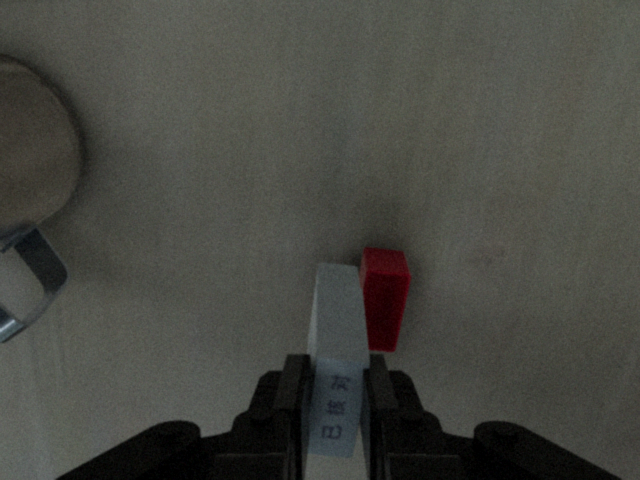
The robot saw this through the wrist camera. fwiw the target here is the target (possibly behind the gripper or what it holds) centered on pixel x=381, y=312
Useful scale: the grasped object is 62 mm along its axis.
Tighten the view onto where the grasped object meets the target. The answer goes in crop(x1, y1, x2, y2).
crop(230, 150, 560, 480)
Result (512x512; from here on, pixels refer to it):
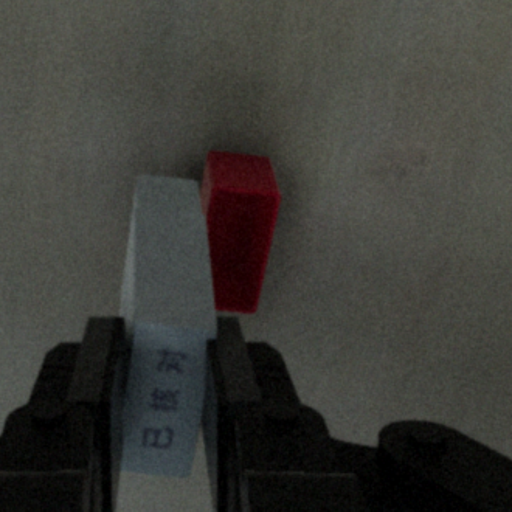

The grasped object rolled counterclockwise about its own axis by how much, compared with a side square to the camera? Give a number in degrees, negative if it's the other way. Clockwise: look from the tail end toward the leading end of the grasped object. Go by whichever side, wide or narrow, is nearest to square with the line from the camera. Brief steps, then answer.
Across its leading end, its midline runs from [129, 235] to [187, 242]
Square to the camera, that would run from [128, 239] to [188, 238]
So it's rolled about 9° clockwise
So: -9

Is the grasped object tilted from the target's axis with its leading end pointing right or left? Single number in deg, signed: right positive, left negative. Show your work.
Leading end at [158, 238]
50 mm back along its center line: [162, 362]
If it were straight, that would be at [158, 371]
The difference has a component of 4.1 px right
At about 5.12 px/mm, that's 4.1 / 5.12 = 0.8 mm
Its tail end leans asin(0.8 / 50) = 1° that way, so its leading end points left
So: -1

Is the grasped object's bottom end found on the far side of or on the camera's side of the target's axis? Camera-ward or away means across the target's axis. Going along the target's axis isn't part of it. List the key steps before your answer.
Leading end at [158, 238], target at [234, 252]
Gap along the axis ≈ 3.0 mm
Pushed straight in, it lands at [158, 232]
Its miss has a component of 25.5 px towards the camera
Scale that way ≈ 3.36 px/mm
Offset = 25.5 / 3.36 = 7.6 mm
So: camera's side

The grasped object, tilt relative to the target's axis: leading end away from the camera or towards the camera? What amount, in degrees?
away, 2 deg

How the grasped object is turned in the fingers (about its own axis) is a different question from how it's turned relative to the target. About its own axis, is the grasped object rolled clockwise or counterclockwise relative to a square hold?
clockwise

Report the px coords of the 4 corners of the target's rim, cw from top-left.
[215, 188], [277, 196], [253, 311], [194, 305]

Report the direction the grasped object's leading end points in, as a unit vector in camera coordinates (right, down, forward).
[0.01, -0.37, 0.93]

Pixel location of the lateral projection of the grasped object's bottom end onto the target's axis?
[236, 258]

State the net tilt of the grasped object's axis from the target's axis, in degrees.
2 deg
